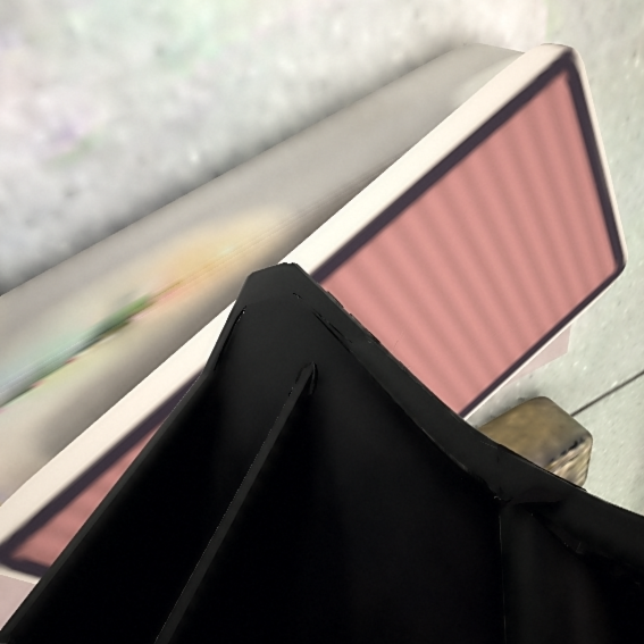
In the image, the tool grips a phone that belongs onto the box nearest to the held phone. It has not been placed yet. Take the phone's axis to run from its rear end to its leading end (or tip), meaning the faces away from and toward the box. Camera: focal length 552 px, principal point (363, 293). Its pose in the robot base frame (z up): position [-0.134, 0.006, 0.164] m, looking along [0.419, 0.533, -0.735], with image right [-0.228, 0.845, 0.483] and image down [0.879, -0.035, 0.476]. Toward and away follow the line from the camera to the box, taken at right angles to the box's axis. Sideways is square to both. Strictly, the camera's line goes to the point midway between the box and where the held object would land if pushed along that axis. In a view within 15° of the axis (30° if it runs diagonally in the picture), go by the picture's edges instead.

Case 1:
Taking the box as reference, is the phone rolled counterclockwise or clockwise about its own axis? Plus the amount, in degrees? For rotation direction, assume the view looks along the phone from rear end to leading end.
12° counterclockwise

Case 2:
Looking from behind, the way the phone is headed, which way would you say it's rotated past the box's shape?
Counterclockwise.

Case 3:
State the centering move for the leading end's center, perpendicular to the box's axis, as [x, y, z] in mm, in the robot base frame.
[2.0, 3.1, 0.0]

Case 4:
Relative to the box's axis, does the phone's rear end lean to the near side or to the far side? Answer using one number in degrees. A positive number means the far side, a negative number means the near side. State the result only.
-1

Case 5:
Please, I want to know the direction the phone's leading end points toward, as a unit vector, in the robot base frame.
[0.01, 0.02, -1.00]

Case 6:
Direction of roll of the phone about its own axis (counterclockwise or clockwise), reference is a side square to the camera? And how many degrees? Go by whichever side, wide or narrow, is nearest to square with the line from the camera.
3° counterclockwise

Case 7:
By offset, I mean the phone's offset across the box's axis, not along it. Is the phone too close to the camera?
Yes.

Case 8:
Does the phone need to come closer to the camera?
No.

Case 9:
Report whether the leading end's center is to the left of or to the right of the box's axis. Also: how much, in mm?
0.8 mm left

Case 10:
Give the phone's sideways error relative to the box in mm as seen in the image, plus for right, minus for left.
-0.8 mm

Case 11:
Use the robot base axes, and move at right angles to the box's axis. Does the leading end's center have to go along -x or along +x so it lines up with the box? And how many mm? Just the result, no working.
2.0 mm +x
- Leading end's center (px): (359, 365)
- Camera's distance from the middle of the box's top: 16.3 cm
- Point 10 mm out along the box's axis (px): (358, 360)
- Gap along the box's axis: 15.1 mm
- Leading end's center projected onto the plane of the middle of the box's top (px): (334, 336)
